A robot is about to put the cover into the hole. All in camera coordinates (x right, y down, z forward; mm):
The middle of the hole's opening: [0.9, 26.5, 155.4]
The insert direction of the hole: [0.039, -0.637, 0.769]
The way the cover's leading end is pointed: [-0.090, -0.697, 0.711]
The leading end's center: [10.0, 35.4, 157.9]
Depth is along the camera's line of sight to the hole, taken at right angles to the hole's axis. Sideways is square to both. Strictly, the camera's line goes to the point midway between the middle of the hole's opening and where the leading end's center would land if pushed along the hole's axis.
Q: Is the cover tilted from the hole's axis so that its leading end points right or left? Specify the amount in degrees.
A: Left, 7°
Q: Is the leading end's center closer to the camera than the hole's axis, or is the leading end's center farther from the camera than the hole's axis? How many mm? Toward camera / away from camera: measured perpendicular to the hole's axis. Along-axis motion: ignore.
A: Farther, 8.5 mm
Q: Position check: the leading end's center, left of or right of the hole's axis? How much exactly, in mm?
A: Right, 9.2 mm
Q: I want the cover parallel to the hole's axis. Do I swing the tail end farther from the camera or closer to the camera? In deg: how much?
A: Closer, 5°
